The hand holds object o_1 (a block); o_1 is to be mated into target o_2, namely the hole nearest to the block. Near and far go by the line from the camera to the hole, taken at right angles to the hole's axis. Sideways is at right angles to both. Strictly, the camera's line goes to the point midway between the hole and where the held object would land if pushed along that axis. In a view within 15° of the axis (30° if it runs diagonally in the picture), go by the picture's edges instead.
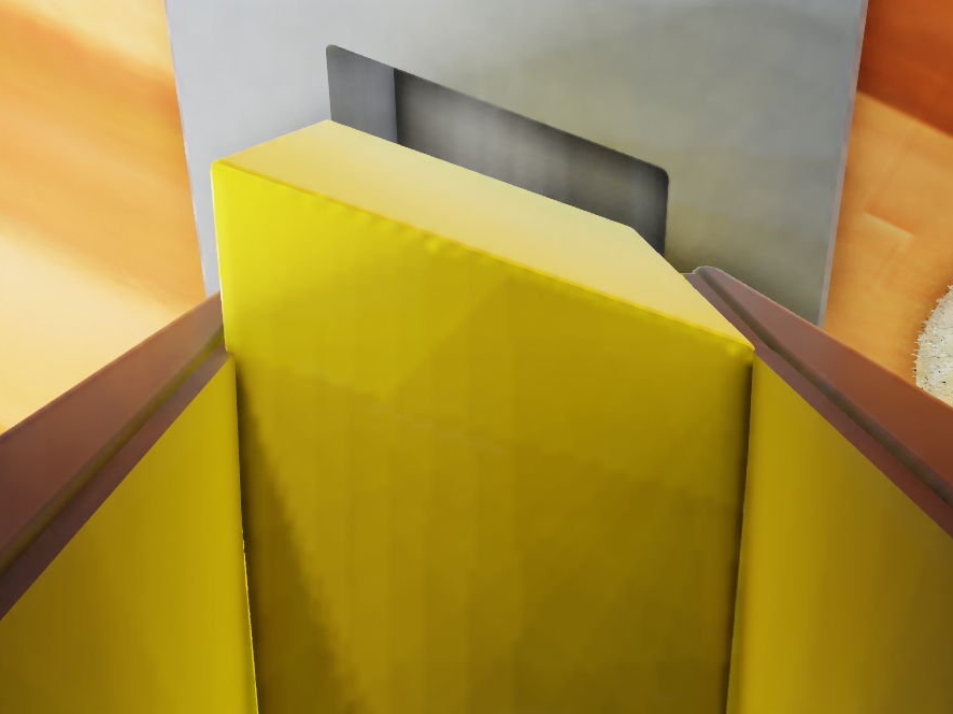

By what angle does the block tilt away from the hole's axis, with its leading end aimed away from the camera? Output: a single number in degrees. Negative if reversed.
13
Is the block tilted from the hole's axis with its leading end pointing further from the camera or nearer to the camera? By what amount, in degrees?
Further, 13 degrees
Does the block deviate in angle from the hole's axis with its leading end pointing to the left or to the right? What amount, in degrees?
Left, 9 degrees
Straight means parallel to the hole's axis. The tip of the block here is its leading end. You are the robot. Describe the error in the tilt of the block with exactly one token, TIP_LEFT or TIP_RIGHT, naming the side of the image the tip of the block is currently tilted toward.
TIP_LEFT
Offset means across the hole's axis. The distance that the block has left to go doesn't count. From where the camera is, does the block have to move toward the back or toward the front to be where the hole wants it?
front
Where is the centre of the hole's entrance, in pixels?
(498, 330)
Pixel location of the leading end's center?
(483, 390)
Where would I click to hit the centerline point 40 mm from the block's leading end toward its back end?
(494, 608)
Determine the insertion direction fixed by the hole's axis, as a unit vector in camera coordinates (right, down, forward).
[0.21, -0.43, 0.88]
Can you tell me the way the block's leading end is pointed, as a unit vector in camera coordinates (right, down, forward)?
[-0.04, -0.32, 0.95]
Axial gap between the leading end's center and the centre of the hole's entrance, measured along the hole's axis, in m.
0.0065 m
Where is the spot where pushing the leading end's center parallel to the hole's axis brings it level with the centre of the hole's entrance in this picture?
(498, 363)
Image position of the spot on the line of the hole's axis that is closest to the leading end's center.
(482, 355)
